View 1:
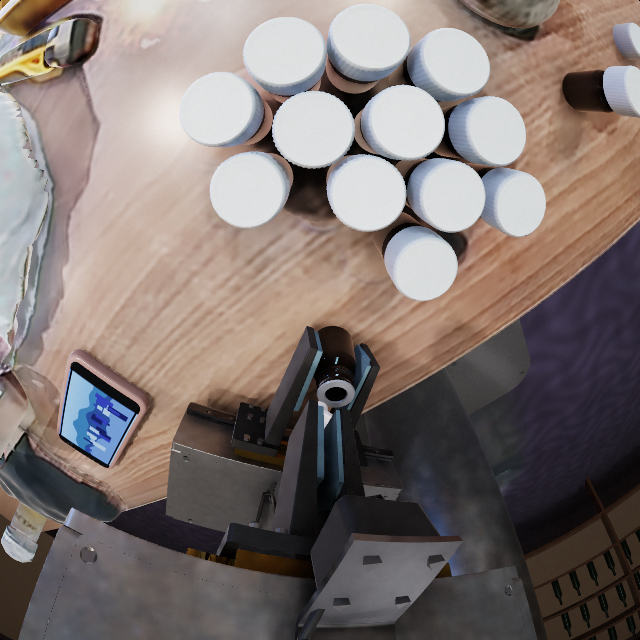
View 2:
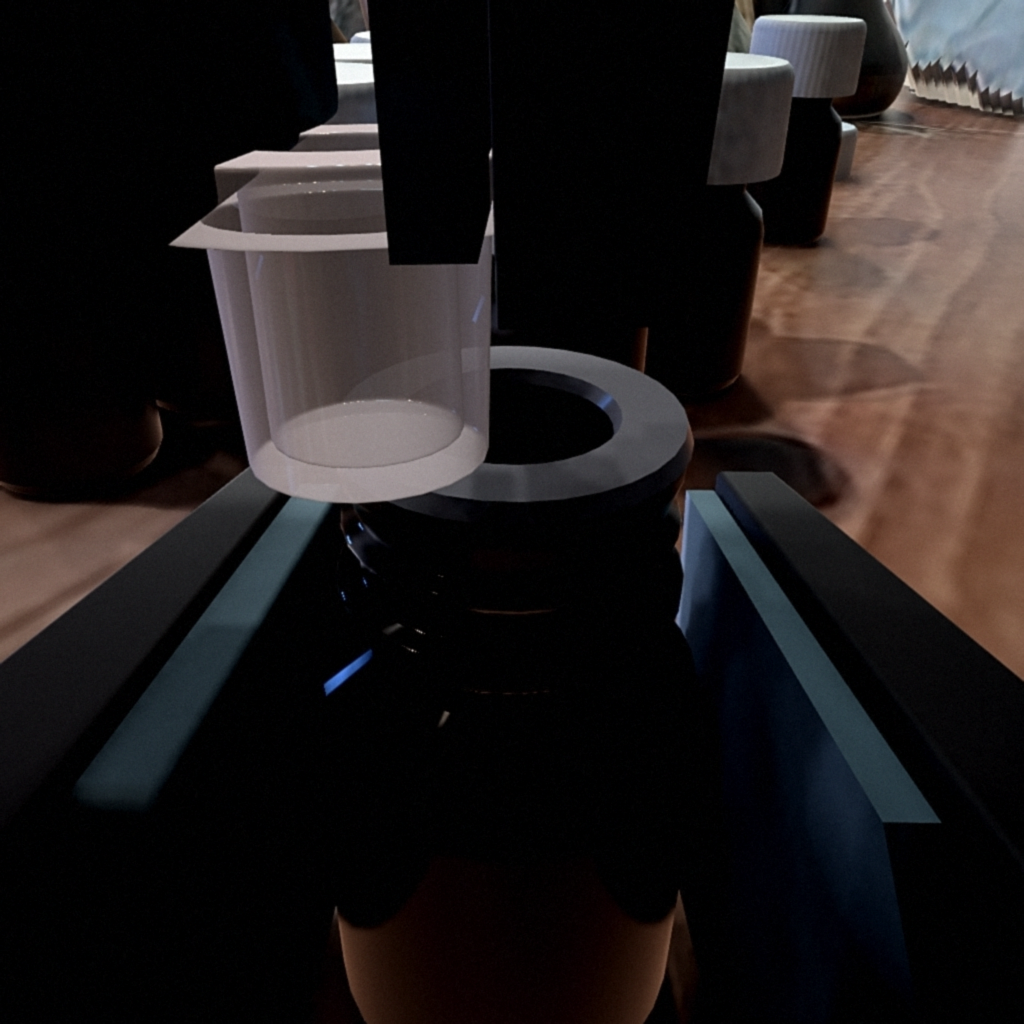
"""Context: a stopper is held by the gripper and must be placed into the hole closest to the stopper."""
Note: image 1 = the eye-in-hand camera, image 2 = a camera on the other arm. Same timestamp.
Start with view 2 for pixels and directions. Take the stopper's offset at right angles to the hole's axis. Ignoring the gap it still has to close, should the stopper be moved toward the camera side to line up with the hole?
No

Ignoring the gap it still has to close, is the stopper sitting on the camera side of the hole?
Yes

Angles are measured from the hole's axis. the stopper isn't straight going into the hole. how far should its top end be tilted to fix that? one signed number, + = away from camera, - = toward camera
-5°

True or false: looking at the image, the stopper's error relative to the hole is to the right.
False
